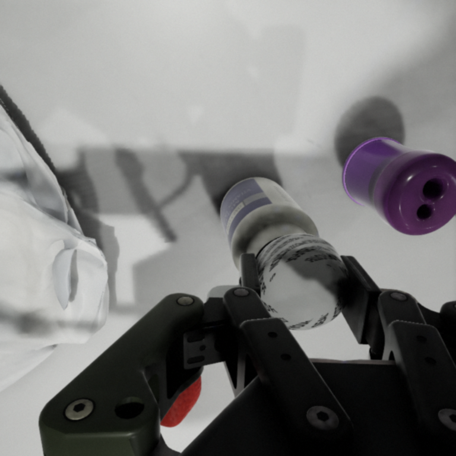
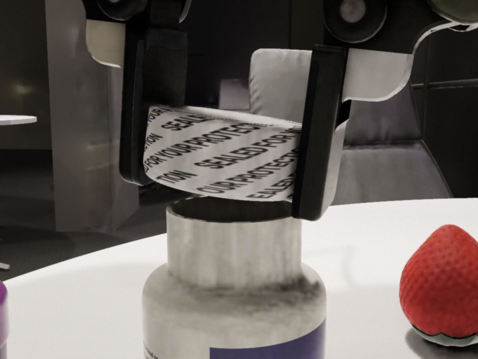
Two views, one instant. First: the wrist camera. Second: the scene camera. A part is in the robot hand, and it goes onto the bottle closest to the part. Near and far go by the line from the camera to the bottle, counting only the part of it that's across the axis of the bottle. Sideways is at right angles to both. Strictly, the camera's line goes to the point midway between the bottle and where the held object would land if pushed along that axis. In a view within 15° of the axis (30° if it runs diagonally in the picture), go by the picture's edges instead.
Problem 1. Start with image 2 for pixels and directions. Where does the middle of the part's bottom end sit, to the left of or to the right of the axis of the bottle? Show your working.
Leading end at (224, 181), bottle at (234, 206)
Gap along the axis ≈ 6.5 mm
Pushed straight on, it lands at (224, 207)
Its miss has a component of 10.3 px to the left
Scale that way ≈ 4.04 px/mm
Offset = 10.3 / 4.04 = 2.5 mm
Final answer: Left
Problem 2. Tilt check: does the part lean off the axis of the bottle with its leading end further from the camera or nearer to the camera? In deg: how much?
Further, 1 deg
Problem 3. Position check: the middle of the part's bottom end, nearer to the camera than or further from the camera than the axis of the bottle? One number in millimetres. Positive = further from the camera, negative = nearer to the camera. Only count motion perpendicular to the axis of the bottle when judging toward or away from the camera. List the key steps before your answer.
Image 2: leading end at (224, 181), bottle at (234, 206)
Image 1: leading end at (296, 272), bottle at (287, 268)
Let g be the gap along the axis, d the offset away from image 2's camera, and s the offset to the right in image 2
s ≈ -2.5 mm
In image 2 it looks 6.2 mm out along the axis: 0.98 g + 0.21 d = 6.2
In image 1 it looks 3.4 mm out along the axis: 0.54 g + 0.83 d - 0.15 s = 3.4
Solving: g = 6.4 mm, d = -0.5 mm
Final answer: -0.5
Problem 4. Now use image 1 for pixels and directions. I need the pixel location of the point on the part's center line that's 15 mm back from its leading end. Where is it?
(302, 290)
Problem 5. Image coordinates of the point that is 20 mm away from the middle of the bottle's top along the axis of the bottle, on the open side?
(300, 290)
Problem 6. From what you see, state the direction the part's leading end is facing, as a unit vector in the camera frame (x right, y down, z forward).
[0.01, -0.40, 0.92]
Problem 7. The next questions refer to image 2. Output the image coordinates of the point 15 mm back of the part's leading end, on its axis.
(232, 120)
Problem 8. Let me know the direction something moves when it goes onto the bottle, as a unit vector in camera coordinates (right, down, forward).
[0.00, 0.99, 0.16]
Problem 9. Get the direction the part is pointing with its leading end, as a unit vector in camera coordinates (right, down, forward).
[-0.14, 0.97, 0.18]
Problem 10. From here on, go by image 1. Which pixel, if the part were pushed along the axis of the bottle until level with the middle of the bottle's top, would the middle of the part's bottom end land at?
(292, 265)
